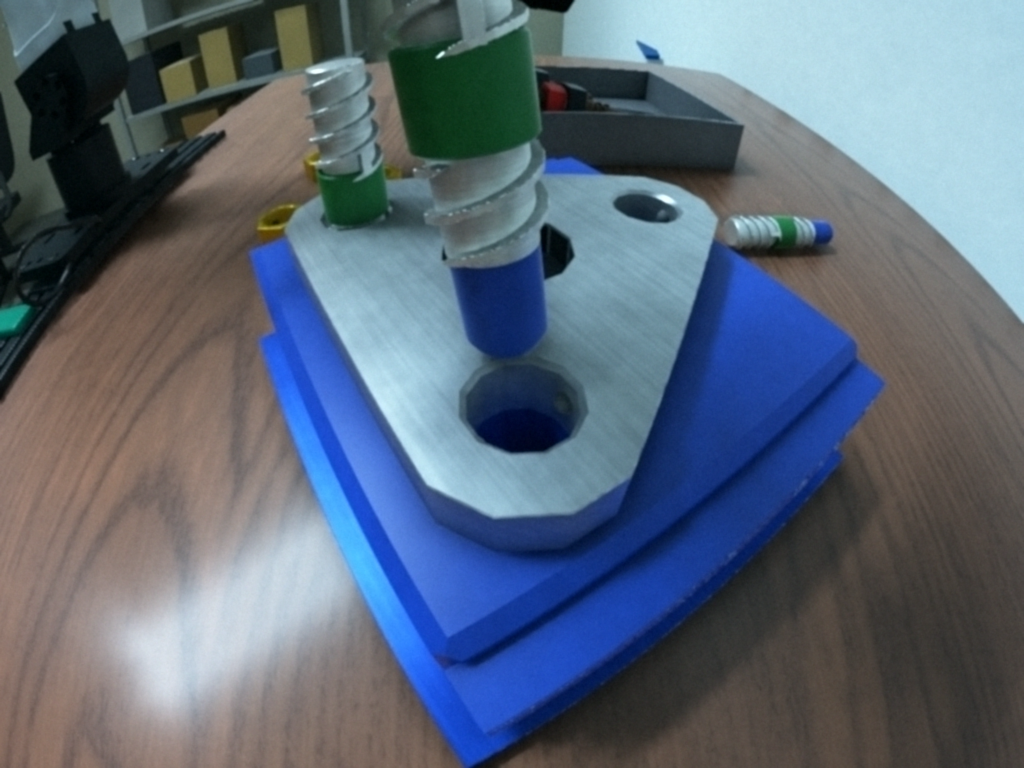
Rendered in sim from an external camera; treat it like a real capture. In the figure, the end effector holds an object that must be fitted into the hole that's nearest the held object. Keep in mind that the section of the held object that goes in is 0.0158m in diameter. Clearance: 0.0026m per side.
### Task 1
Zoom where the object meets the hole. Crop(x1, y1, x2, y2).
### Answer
crop(260, 120, 850, 710)
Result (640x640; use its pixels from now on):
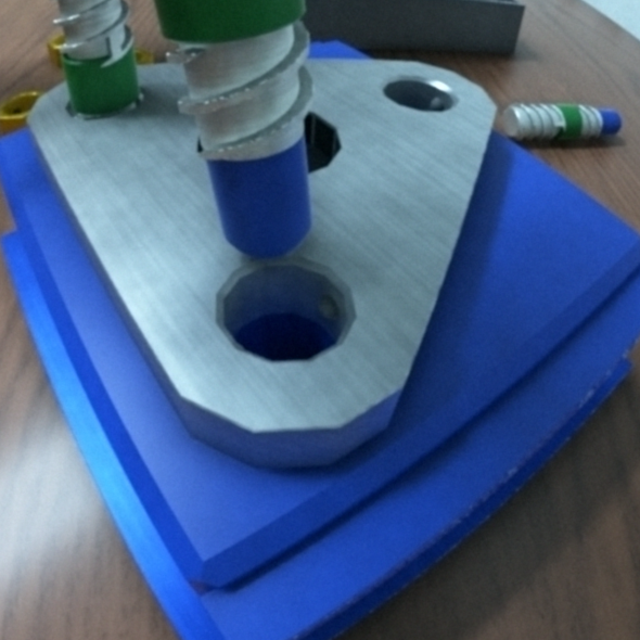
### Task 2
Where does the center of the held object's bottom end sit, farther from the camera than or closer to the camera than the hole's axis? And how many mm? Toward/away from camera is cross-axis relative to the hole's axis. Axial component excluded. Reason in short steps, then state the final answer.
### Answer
Bottom at x=269, y=235, hole at x=285, y=304
Gap along the axis ≈ 4.3 mm
Pushed straight in, it lands at x=269, y=253
Its miss has a component of 51.4 px farther from the camera
Scale that way ≈ 4.19 px/mm
Offset = 51.4 / 4.19 = 12.3 mm
So: 12.3 mm farther
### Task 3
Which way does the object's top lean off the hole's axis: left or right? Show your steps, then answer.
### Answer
Bottom at x=269, y=235
30 mm back along its center line: x=242, y=77
If it were straight, that would be at x=270, y=80
The difference has a component of 28.2 px left
At about 6.99 px/mm, that's 28.2 / 6.99 = 4.0 mm
Its top leans asin(4.0 / 30) = 8° that way, so its bottom points right
So: Left
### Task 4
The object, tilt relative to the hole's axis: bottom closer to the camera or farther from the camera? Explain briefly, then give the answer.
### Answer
If it were straight, the object would be seen about 48° from end-on
It's seen about 52° from end-on
Its top leans 52 - 48 = 4° farther from the camera, so its bottom points closer to the camera
So: Closer
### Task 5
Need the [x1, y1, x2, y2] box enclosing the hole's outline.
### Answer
[219, 258, 352, 360]
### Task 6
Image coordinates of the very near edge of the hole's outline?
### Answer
x=284, y=361
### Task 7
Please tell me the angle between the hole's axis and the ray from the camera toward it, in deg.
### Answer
40
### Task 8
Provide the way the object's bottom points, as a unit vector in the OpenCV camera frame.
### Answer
[0.12, 0.71, 0.69]
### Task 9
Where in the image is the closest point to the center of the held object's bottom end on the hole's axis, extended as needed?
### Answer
x=286, y=287
